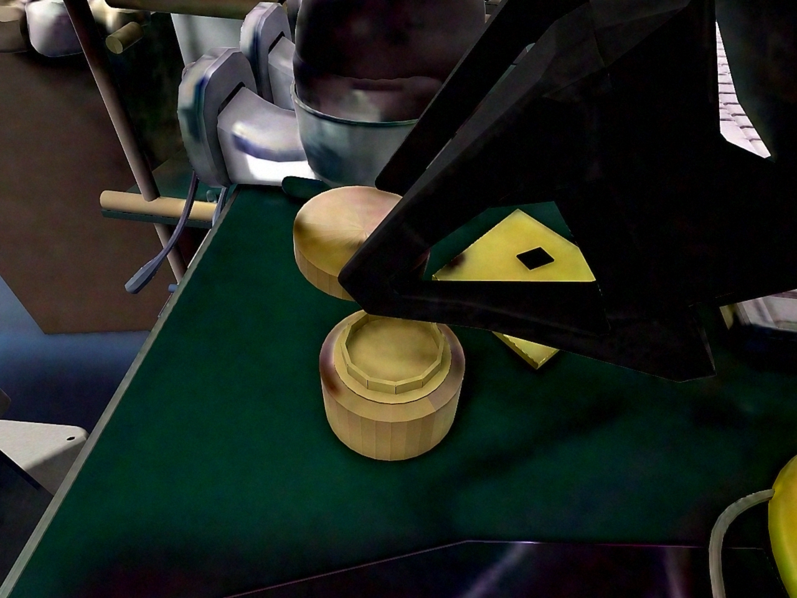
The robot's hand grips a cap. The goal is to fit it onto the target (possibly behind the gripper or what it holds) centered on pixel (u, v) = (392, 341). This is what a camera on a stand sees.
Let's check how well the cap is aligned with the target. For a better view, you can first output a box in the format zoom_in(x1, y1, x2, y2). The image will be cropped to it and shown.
zoom_in(200, 160, 510, 470)
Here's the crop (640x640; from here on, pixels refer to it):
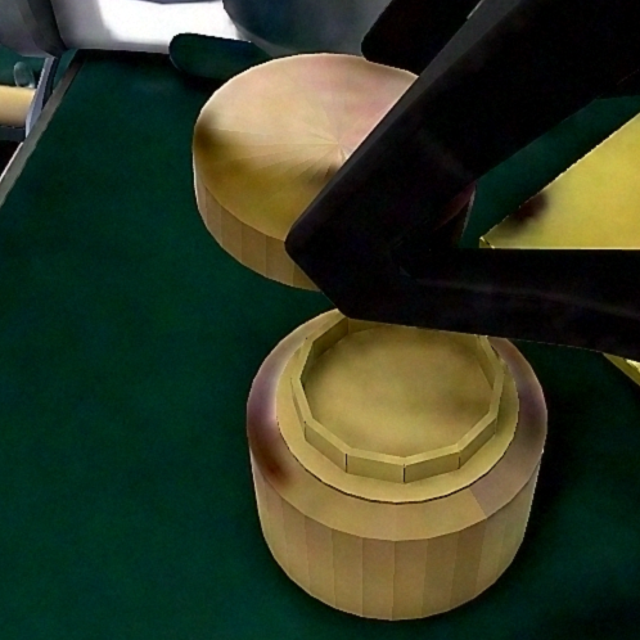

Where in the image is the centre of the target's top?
[398, 375]

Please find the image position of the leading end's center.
[335, 186]

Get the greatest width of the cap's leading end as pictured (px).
276 px

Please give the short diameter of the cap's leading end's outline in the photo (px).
195 px

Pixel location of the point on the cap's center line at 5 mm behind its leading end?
[337, 161]

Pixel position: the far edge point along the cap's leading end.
[339, 96]

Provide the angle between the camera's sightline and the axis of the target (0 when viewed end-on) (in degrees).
39.6°

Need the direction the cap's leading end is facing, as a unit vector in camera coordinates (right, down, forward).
[-0.12, 0.63, 0.76]

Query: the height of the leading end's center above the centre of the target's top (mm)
30.7 mm

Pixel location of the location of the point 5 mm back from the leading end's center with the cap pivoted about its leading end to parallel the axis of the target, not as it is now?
[334, 159]

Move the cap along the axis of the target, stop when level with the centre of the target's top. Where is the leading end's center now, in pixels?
[339, 328]

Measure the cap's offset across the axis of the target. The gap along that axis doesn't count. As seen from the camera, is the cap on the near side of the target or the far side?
far

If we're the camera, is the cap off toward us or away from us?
away from us

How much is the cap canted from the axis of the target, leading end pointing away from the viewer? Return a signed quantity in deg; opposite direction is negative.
5.2

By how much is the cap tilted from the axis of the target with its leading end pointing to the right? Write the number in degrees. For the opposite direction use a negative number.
-5.0

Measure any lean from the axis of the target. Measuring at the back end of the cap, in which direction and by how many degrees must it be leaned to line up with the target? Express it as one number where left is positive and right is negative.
+5.0°
